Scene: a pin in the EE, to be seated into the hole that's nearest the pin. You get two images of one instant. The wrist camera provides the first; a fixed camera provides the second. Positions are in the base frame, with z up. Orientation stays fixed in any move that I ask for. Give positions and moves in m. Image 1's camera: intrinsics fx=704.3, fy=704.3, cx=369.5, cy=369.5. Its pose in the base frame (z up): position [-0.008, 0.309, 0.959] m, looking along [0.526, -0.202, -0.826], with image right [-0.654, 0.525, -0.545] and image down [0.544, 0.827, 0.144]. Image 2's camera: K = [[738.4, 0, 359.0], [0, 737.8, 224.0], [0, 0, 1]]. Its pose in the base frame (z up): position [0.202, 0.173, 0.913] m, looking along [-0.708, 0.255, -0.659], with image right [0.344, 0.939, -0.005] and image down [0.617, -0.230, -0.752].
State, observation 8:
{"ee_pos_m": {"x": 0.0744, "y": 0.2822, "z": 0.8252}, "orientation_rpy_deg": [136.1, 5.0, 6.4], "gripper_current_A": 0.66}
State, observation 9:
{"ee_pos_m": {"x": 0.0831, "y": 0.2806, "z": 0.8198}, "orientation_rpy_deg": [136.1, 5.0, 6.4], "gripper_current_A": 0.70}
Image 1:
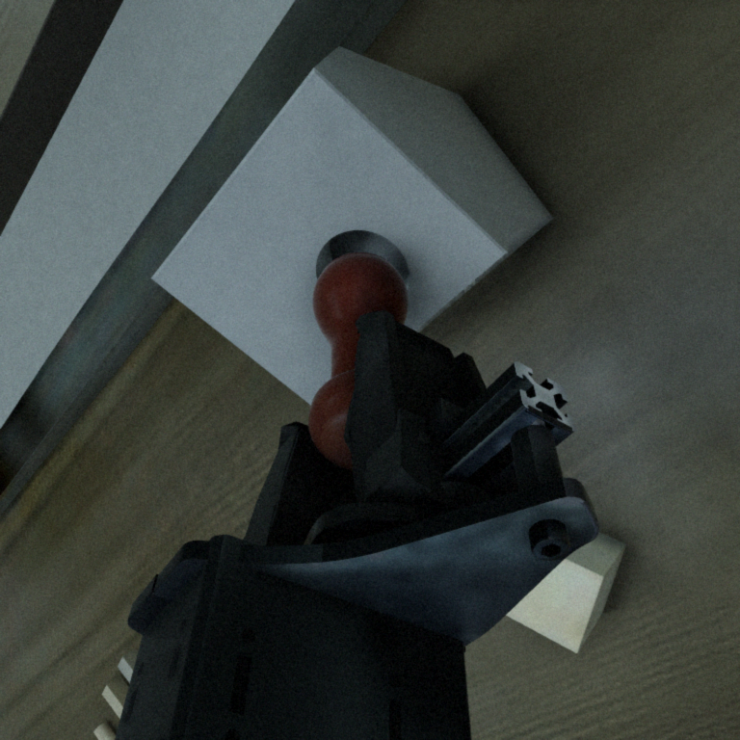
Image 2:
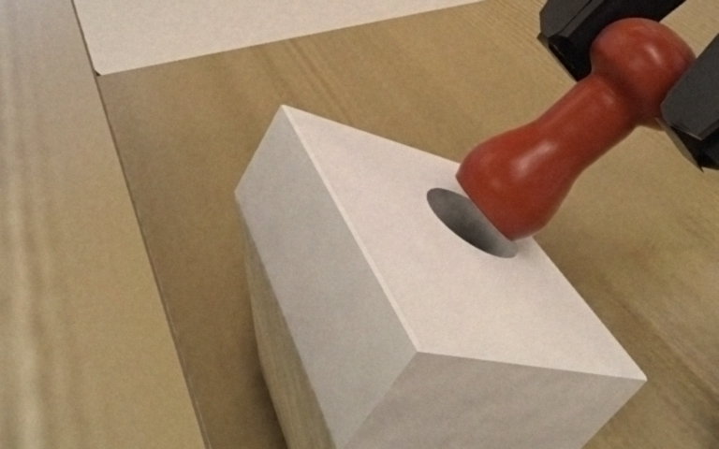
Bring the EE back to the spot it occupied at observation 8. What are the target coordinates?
{"x": 0.0744, "y": 0.2822, "z": 0.8252}
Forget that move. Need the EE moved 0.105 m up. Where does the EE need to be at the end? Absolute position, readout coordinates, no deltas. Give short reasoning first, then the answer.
Now at {"x": 0.0831, "y": 0.2806, "z": 0.8198}
Move by {"x": 0.0000, "y": 0.0000, "z": 0.1050}
x: 0.0831 + 0.0000 = 0.0831
y: 0.2806 + 0.0000 = 0.2806
z: 0.8198 + 0.1050 = 0.9248
So: {"x": 0.0831, "y": 0.2806, "z": 0.9248}
